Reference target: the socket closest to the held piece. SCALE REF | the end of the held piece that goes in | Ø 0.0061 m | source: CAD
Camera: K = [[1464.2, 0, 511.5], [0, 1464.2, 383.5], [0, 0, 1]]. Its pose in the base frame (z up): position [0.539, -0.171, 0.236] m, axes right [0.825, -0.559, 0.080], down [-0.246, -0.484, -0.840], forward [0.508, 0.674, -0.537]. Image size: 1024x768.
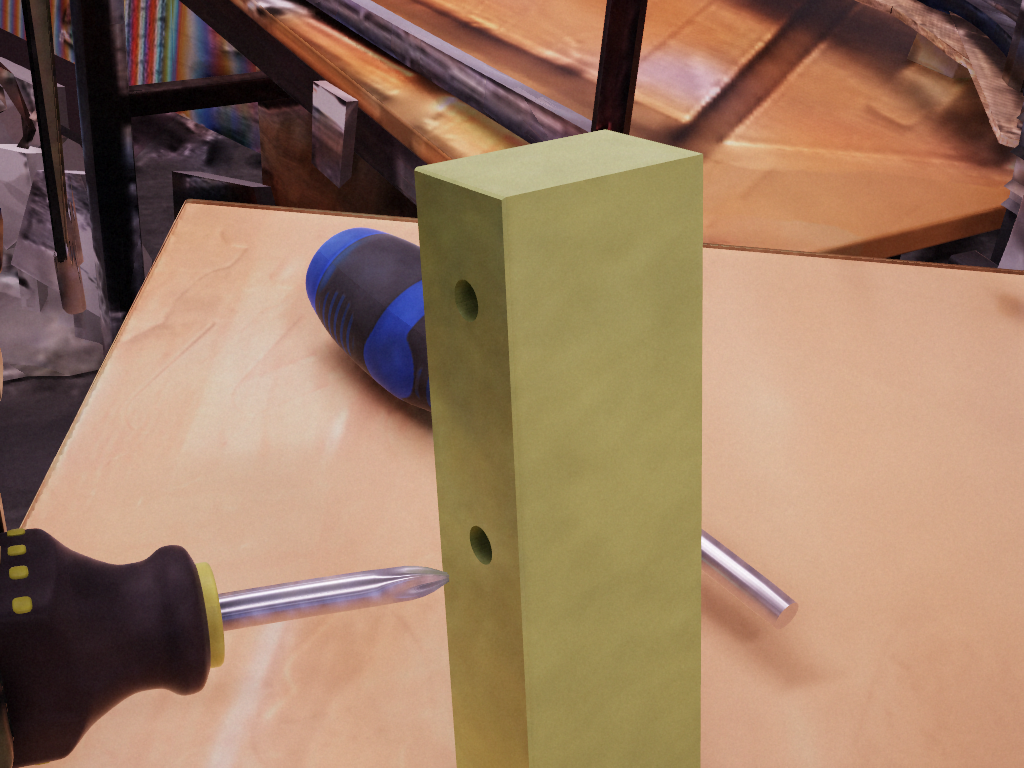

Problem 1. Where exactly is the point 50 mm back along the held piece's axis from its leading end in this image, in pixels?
(144, 624)
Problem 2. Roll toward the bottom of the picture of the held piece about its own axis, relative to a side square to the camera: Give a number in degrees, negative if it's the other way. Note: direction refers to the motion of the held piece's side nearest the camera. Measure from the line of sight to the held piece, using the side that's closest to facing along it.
25.7
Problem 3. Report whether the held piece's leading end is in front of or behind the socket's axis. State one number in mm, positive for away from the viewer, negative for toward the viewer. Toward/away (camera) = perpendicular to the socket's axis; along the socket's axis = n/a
3.2
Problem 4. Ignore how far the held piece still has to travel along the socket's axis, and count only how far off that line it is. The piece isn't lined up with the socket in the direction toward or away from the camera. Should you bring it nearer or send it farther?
Nearer
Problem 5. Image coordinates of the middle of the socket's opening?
(480, 545)
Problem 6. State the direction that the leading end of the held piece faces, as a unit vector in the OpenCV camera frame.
[0.94, -0.11, 0.32]
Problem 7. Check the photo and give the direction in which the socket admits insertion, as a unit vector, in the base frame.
[1.00, 0.00, 0.00]
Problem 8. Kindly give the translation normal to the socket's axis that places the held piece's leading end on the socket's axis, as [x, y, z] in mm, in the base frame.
[0.0, -0.1, 4.5]
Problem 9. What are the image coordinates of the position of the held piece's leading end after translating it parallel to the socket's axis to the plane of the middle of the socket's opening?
(478, 565)
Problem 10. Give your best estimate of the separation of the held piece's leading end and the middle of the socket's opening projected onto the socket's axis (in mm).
6.1 mm
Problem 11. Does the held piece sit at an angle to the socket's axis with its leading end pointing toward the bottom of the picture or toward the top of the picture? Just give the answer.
down
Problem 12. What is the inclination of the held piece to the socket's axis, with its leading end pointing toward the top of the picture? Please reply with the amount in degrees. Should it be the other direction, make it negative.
-11.0
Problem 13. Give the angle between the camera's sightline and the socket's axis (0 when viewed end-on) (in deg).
62.6 deg
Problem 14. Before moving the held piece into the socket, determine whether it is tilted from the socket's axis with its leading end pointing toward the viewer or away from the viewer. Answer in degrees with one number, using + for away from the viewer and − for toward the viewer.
-10.6
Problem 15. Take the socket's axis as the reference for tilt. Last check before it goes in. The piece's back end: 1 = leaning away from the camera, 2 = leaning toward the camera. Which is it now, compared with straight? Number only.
1
